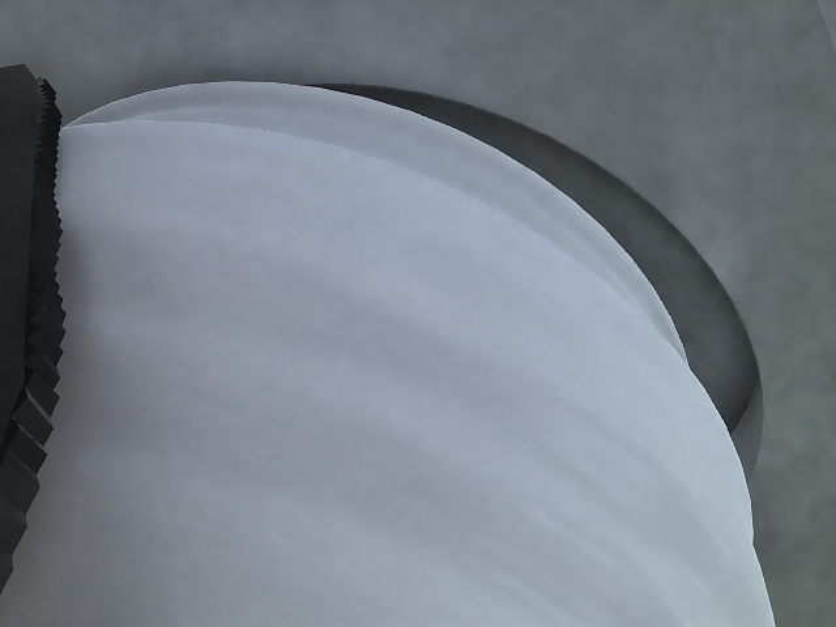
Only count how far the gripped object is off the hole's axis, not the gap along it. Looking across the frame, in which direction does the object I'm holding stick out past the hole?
To the left.

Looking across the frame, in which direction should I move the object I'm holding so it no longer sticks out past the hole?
To the right.

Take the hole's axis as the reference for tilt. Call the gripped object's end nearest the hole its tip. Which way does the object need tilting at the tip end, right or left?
Right

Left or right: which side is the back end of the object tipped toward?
Right

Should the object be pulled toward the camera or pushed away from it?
pushed

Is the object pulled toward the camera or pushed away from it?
pulled

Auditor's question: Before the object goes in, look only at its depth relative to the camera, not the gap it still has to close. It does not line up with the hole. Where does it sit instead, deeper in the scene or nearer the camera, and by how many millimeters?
Nearer the camera, 9.7 mm
